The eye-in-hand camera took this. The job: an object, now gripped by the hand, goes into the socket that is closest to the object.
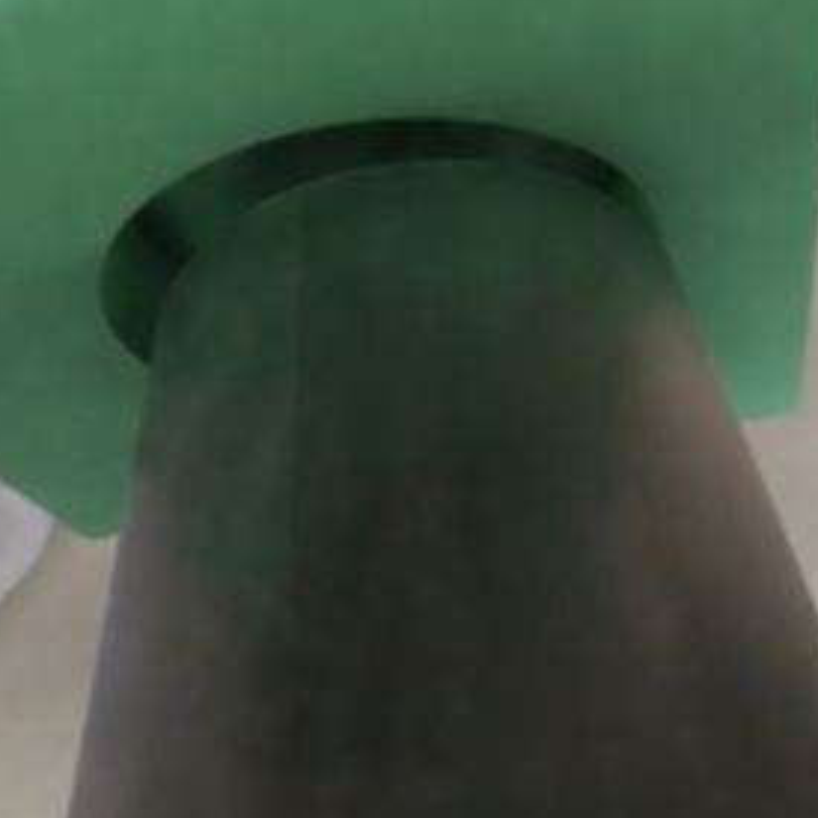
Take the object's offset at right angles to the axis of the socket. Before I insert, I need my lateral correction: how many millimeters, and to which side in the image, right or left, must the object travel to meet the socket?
4 mm, left

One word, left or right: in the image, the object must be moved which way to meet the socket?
left

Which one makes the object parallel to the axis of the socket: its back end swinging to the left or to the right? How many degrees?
Right, 0.3°

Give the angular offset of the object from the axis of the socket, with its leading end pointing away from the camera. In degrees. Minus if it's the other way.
3.6

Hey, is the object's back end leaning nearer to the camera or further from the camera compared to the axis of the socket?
Nearer

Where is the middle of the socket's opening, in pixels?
(386, 294)

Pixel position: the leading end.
(418, 313)

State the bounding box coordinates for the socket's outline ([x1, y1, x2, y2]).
[100, 118, 663, 414]

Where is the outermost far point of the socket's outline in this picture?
(400, 411)

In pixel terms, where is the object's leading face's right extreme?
(663, 289)

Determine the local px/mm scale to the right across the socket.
8.1

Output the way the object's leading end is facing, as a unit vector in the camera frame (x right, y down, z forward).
[-0.08, -0.73, 0.68]

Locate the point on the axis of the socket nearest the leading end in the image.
(388, 317)

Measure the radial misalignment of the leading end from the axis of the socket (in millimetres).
4 mm

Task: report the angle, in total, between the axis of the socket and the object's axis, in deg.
3.6°
